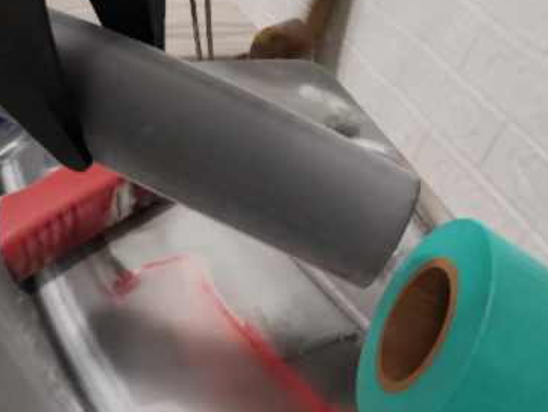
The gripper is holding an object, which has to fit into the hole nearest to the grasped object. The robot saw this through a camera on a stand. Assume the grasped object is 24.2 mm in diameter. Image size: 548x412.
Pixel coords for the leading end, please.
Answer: (387, 231)
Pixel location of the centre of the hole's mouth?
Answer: (412, 323)
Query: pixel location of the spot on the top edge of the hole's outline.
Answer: (440, 267)
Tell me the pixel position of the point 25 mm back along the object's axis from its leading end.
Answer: (269, 173)
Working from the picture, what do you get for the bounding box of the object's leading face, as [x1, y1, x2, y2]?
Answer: [358, 176, 420, 289]
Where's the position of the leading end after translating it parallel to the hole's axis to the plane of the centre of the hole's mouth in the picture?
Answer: (442, 261)
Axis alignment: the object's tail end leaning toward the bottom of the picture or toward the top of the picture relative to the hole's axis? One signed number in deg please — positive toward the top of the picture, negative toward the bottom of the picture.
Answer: -1
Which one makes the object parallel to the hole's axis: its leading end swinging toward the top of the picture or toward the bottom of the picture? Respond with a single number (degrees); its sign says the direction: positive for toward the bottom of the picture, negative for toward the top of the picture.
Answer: 1
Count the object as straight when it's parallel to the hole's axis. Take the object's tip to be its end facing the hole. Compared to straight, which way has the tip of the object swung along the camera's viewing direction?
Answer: Toward the camera
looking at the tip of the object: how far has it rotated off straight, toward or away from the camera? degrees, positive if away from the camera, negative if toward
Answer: -4°
